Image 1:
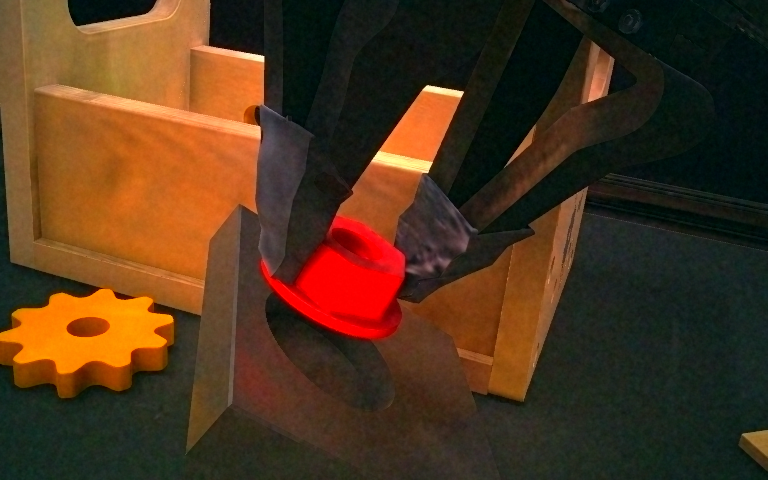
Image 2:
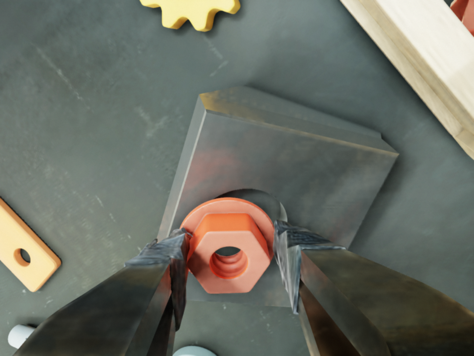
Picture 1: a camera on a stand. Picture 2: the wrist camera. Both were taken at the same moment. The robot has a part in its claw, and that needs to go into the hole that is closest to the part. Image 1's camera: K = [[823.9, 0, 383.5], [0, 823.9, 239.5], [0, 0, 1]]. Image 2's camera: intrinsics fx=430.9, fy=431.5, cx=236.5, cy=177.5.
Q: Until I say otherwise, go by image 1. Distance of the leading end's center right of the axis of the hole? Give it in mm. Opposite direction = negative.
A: -8.7

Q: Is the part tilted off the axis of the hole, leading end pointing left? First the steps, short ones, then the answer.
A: Leading end at (330, 292)
10 mm back along its center line: (350, 256)
If it were straight, that would be at (357, 261)
The difference has a component of 8.9 px left
At about 4.51 px/mm, that's 8.9 / 4.51 = 2.0 mm
Its tail end leans asin(2.0 / 10) = 12° that way, so its leading end points right
Answer: No
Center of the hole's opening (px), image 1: (332, 347)
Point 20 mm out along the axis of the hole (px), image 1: (386, 287)
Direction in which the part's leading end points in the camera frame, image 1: [-0.46, 0.82, 0.32]
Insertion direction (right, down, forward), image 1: [-0.63, 0.71, 0.31]
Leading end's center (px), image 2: (226, 240)
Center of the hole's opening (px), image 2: (240, 231)
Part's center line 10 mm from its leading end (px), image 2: (228, 256)
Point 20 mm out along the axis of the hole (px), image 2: (253, 266)
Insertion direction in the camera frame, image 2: [-0.22, -0.50, 0.84]
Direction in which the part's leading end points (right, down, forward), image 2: [-0.06, -0.41, 0.91]
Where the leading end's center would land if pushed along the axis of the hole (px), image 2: (221, 222)
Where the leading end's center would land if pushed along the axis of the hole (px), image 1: (302, 324)
